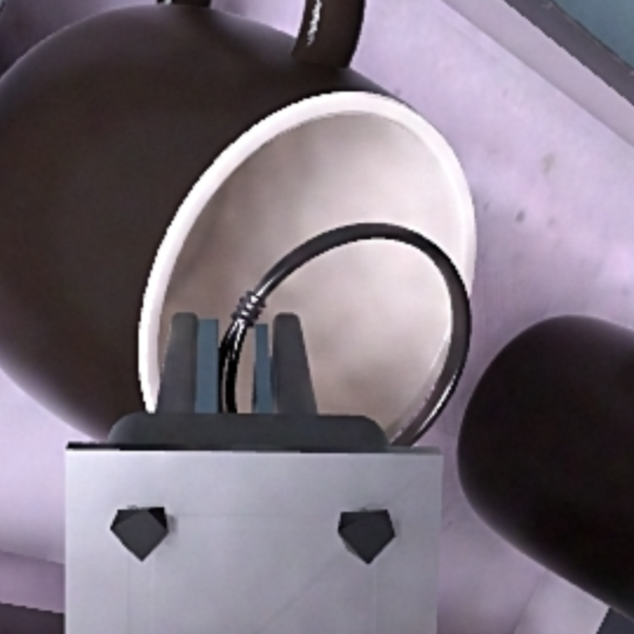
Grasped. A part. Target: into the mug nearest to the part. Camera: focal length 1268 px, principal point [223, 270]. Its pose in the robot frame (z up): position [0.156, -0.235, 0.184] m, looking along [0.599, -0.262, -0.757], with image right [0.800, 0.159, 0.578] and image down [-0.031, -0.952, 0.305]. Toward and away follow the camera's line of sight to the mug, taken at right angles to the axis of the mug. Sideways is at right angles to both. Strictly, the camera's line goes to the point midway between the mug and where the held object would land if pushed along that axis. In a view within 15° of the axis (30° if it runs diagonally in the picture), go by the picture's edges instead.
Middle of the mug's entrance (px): [325, 305]
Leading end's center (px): [337, 357]
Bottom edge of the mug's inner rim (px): [233, 479]
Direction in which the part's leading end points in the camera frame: [-0.45, -0.37, 0.82]
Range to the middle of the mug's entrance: 21.2 cm
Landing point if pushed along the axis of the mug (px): [296, 334]

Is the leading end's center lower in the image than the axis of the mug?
Yes

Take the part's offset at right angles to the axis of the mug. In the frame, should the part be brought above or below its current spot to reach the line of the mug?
Above

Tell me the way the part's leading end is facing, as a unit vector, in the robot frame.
[0.14, 0.06, -0.99]

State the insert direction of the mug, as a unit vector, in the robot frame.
[0.00, 0.00, -1.00]

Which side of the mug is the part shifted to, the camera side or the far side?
The camera side, 2.8 mm.

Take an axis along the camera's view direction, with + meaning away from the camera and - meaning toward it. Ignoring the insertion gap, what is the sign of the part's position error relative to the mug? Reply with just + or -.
-

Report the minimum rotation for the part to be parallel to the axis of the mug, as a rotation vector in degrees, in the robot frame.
[-4, 8, 0]

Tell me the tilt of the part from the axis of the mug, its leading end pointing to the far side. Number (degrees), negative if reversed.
6

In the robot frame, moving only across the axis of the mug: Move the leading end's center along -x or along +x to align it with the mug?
+x

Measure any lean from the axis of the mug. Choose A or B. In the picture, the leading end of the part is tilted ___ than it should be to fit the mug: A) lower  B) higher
B

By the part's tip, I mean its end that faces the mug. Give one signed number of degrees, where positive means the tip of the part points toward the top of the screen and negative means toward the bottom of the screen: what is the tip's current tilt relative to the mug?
7
